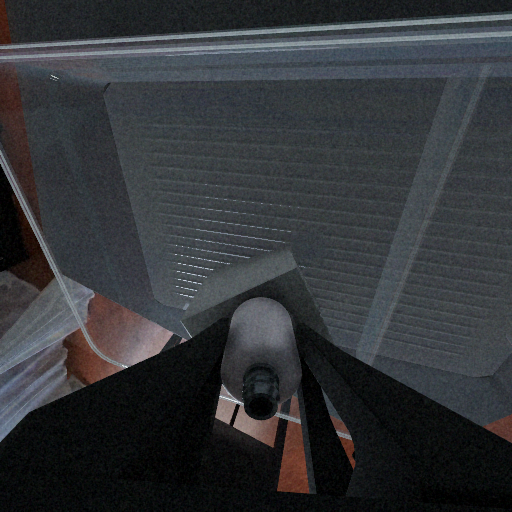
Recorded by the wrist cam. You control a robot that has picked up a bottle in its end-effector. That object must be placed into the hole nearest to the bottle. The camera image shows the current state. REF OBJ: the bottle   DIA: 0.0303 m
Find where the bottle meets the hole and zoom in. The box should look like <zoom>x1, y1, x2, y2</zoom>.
<zoom>190, 240, 370, 420</zoom>
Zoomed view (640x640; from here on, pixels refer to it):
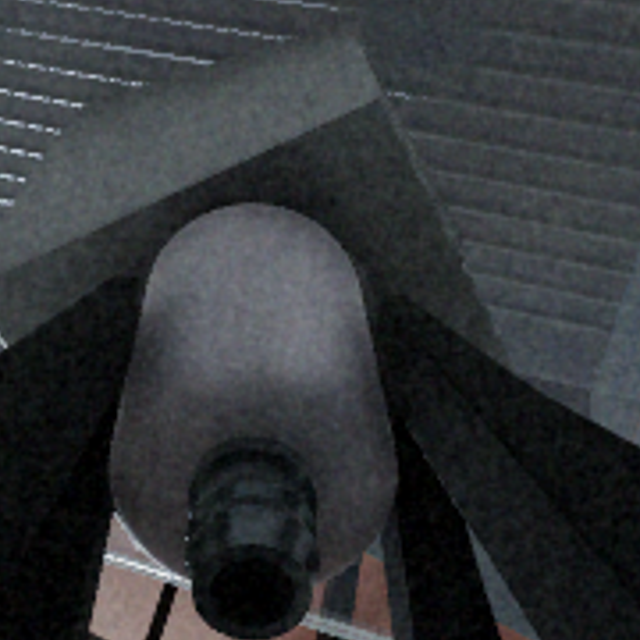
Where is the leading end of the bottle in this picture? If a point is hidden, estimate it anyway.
(253, 296)
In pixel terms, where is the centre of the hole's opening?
(264, 318)
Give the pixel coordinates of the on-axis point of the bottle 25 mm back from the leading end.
(252, 408)
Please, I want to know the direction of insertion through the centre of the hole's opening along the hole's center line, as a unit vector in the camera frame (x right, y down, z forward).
[0.01, -0.27, 0.96]
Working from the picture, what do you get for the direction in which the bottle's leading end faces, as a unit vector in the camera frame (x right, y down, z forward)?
[0.02, -0.26, 0.96]
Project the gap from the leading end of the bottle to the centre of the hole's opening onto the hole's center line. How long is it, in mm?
1.2 mm
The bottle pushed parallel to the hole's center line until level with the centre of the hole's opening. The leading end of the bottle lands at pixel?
(253, 291)
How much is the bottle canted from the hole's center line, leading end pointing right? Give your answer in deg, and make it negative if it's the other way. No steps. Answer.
0
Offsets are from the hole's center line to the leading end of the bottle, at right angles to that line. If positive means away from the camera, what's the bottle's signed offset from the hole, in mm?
-4.4 mm
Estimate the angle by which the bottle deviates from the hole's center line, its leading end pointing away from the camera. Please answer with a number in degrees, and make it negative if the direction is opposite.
1
